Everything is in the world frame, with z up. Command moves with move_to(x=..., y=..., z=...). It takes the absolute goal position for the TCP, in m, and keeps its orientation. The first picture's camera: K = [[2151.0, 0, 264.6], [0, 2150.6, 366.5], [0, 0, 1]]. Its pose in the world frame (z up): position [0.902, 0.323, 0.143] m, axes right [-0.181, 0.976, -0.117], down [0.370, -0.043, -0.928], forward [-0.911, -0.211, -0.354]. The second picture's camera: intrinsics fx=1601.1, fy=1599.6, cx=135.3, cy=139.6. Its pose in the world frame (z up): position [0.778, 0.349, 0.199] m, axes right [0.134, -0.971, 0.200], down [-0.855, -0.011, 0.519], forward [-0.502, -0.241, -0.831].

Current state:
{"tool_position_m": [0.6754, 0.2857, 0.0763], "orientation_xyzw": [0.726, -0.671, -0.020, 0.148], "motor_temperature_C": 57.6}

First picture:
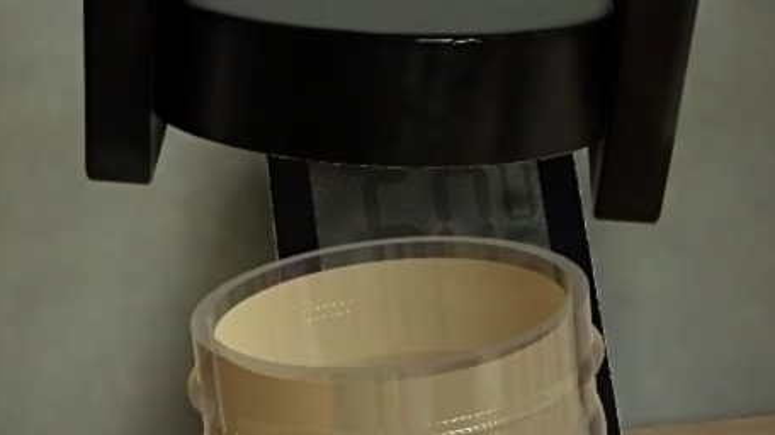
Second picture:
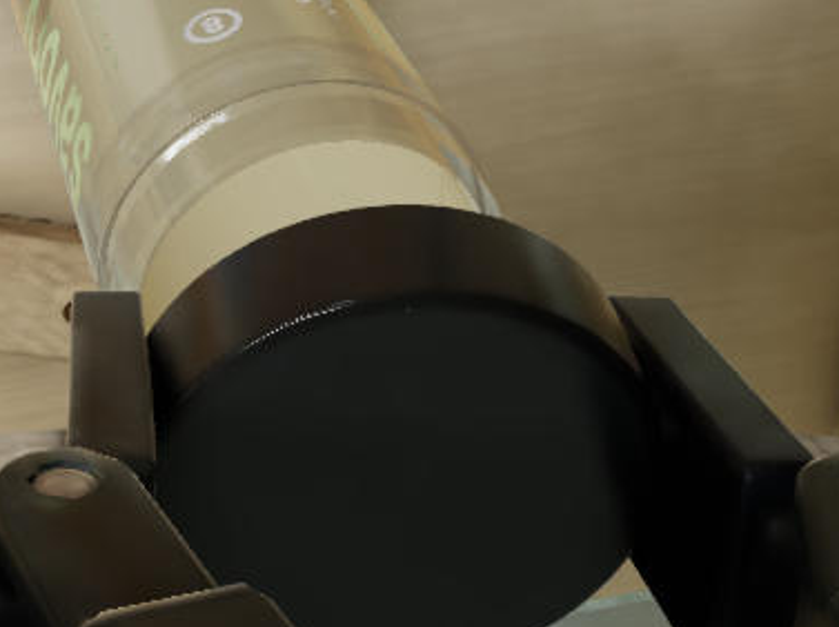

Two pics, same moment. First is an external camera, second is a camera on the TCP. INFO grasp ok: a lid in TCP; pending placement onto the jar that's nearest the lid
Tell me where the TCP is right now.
[0.6754, 0.2857, 0.0763]
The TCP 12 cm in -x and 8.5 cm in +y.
move_to(x=0.5554, y=0.3707, z=0.0763)
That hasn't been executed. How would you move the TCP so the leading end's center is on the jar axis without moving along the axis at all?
move_to(x=0.6720, y=0.2838, z=0.0763)
